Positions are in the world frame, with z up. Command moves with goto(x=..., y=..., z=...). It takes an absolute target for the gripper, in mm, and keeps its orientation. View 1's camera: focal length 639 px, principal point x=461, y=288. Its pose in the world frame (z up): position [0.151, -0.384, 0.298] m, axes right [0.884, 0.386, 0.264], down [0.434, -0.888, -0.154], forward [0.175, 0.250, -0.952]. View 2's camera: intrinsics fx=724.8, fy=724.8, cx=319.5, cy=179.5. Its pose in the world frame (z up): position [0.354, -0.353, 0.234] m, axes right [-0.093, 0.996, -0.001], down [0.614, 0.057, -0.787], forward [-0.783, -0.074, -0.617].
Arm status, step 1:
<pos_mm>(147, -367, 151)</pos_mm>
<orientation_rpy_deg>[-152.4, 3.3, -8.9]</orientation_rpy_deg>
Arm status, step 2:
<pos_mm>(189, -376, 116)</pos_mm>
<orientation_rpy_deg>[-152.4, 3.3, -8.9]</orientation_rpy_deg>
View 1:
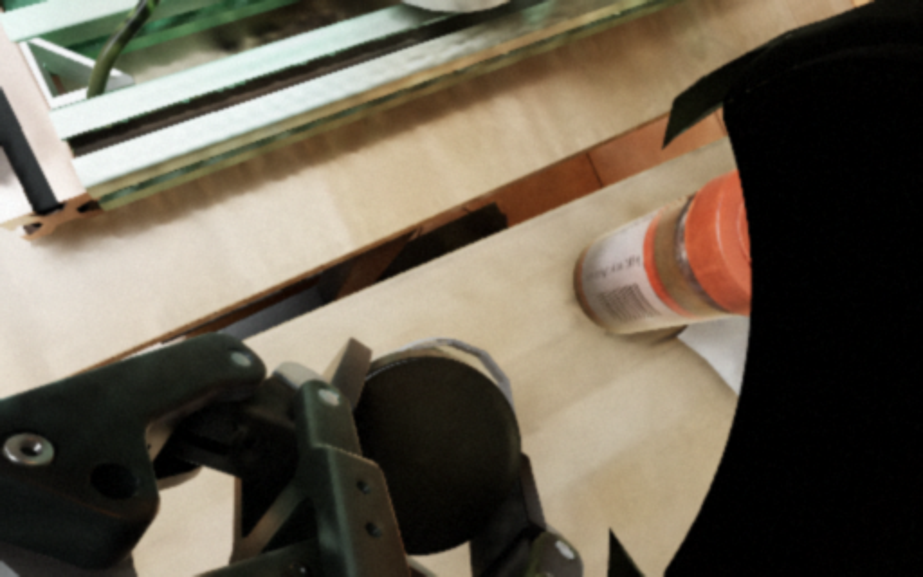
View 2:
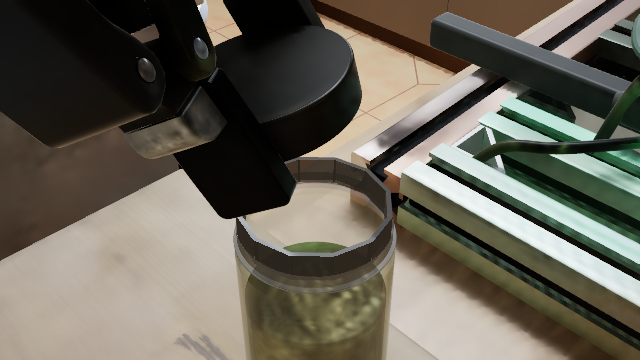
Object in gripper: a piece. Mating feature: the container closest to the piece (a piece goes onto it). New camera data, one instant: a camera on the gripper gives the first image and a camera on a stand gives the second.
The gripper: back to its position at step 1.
goto(x=147, y=-367, z=151)
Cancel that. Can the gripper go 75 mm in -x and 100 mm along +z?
goto(x=114, y=-376, z=216)
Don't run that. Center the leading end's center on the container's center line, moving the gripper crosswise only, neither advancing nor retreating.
goto(x=199, y=-363, z=116)
